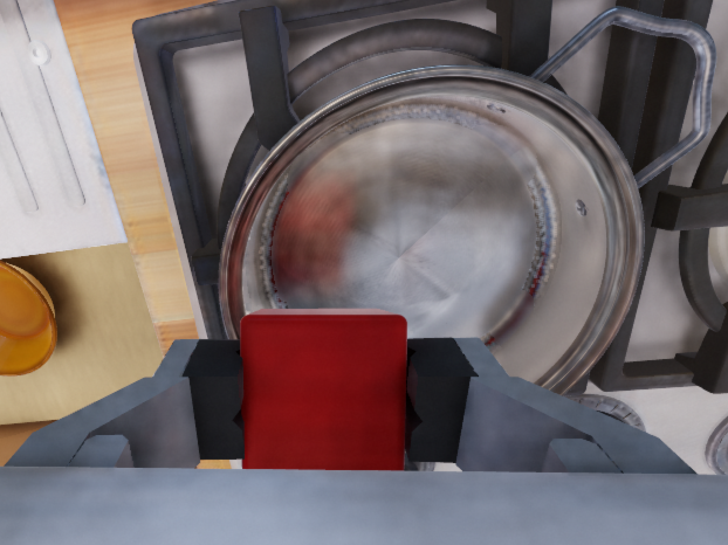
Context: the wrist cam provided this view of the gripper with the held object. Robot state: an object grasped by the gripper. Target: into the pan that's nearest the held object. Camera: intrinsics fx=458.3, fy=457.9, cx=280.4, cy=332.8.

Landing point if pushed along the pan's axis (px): (318,348)
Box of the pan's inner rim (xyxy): [225, 74, 636, 448]
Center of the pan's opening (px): (420,299)
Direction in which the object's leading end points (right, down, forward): [0.06, -0.09, 0.99]
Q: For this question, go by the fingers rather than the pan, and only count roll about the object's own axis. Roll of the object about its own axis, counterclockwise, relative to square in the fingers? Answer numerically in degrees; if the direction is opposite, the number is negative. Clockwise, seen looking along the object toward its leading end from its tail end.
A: -1
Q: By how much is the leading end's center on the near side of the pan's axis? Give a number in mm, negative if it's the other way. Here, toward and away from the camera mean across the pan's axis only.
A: -7
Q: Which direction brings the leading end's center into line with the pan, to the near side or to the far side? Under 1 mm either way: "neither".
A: Near side
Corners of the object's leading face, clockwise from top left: (256,308), (382,308), (380,431), (257,429)
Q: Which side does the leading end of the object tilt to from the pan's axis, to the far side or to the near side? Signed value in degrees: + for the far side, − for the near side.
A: +22
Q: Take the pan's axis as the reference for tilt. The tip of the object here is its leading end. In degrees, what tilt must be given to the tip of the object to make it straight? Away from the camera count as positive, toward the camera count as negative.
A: -22°
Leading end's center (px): (318,370)
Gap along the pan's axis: 10 mm
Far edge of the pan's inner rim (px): (445,445)
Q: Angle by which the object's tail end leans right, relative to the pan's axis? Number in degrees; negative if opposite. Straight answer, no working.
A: +6
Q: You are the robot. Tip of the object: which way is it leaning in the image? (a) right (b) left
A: b
